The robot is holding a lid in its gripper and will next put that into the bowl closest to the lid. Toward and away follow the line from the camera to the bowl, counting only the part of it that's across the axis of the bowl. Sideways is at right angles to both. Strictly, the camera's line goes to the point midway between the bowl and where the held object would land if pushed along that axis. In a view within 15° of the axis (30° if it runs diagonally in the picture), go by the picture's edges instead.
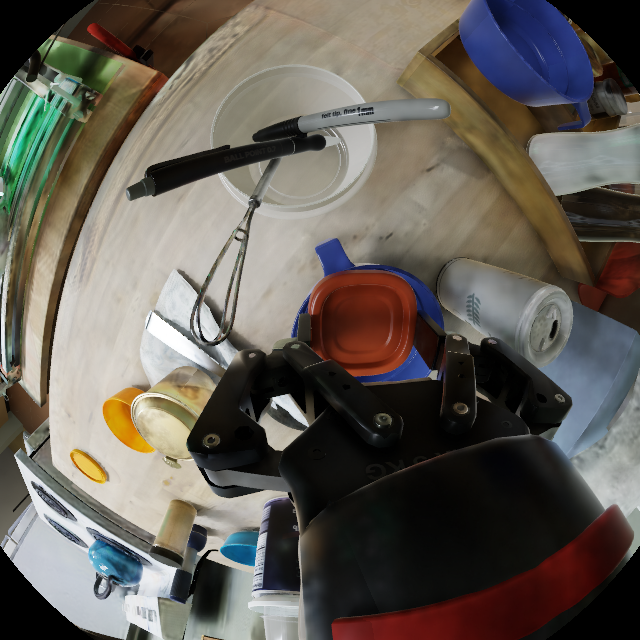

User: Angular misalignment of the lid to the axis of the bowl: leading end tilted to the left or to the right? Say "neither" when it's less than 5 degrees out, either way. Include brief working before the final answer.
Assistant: Leading end at (362, 323)
10 mm back along its center line: (365, 329)
If it were straight, that would be at (365, 329)
The difference has a component of 0.2 px to the right
At about 1.7 px/mm, that's 0.2 / 1.7 = 0.1 mm
Its rear end leans asin(0.1 / 10) = 1° that way, so its leading end points to the left
Answer: neither

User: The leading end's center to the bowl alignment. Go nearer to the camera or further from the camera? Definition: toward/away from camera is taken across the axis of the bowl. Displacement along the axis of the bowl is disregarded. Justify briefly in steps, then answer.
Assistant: Leading end at (362, 323), bowl at (371, 345)
Gap along the axis ≈ 2.0 mm
Pushed straight in, it lands at (361, 322)
Its miss has a component of 25.2 px nearer to the camera
Scale that way ≈ 1.41 px/mm
Offset = 25.2 / 1.41 = 17.9 mm
Answer: Further
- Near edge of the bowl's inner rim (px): (336, 277)
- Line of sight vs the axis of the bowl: 28 degrees
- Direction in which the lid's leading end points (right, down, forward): [-0.04, -0.33, 0.94]
